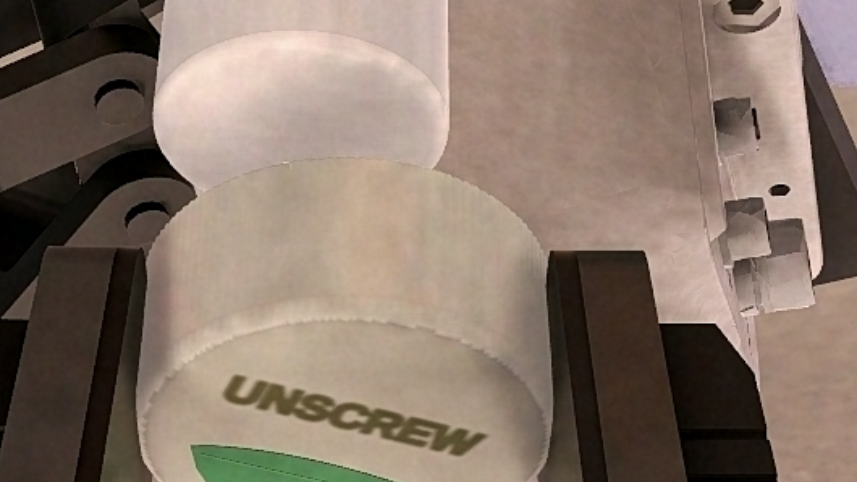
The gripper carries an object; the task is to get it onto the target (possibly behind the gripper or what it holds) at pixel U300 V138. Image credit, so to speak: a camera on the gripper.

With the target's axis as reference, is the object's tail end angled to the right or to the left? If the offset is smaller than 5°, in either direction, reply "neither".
neither
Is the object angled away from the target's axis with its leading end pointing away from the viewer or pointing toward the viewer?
away
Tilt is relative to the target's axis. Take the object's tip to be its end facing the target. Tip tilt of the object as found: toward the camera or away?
As found, the tip is tilted 5° away from the camera.
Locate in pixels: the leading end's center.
[347, 292]
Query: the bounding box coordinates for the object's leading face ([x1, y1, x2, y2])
[142, 156, 551, 409]
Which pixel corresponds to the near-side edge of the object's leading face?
[355, 155]
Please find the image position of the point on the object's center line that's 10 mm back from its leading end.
[345, 398]
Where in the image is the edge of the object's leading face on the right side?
[550, 298]
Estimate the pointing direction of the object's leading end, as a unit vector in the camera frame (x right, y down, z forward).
[-0.01, -0.72, 0.69]
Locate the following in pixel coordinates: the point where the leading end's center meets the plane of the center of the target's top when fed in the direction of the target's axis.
[352, 140]
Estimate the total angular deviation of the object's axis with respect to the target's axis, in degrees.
5°
